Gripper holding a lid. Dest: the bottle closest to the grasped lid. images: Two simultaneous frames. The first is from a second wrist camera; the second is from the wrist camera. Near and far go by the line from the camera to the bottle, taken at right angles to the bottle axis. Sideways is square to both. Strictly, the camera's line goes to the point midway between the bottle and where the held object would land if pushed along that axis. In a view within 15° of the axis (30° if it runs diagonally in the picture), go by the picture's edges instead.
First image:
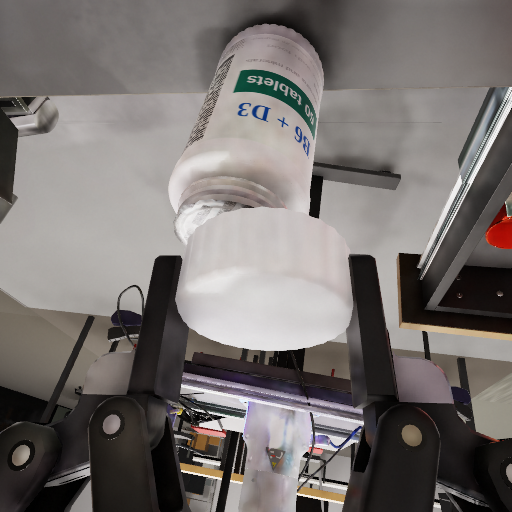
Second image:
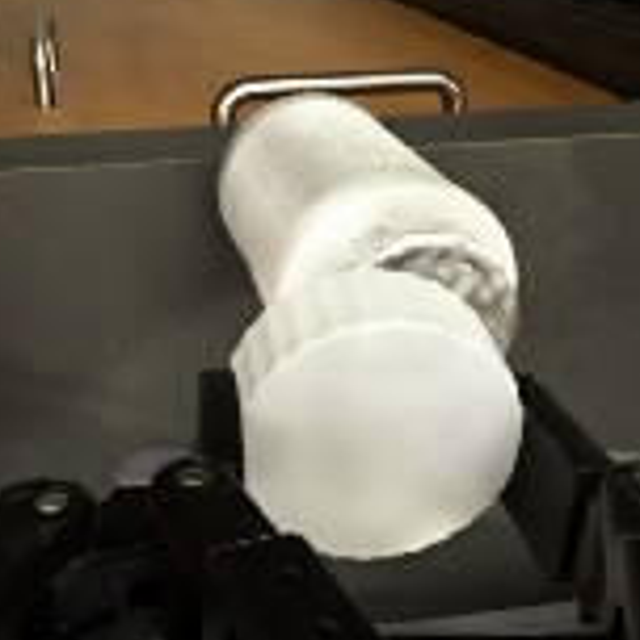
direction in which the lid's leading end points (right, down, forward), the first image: [0.06, -0.81, 0.58]
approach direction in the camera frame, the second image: [-0.16, -0.48, 0.86]
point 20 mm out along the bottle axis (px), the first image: (216, 289)
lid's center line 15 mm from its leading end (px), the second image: (375, 437)
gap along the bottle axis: 11.8 mm
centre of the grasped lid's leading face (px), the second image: (360, 392)
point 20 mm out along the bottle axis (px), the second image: (458, 382)
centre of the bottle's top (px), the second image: (421, 332)
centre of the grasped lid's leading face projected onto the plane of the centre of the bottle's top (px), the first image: (272, 233)
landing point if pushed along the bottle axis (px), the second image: (343, 362)
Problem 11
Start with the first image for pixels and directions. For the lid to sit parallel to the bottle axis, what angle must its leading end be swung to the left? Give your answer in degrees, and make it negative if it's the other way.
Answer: -6
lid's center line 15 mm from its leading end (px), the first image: (264, 305)
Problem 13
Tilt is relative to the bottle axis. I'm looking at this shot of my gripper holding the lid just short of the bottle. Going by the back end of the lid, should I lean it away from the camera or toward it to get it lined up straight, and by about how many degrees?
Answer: Away from the camera, 3°
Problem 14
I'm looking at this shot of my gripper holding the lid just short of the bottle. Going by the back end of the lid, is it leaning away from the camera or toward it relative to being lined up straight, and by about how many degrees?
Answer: Toward the camera, 3°
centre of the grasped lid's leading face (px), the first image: (266, 263)
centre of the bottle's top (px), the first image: (229, 240)
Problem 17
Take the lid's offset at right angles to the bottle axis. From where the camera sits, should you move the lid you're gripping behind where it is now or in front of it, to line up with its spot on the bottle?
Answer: Behind
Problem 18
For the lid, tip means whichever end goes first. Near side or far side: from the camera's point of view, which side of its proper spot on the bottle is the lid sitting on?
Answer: Near side
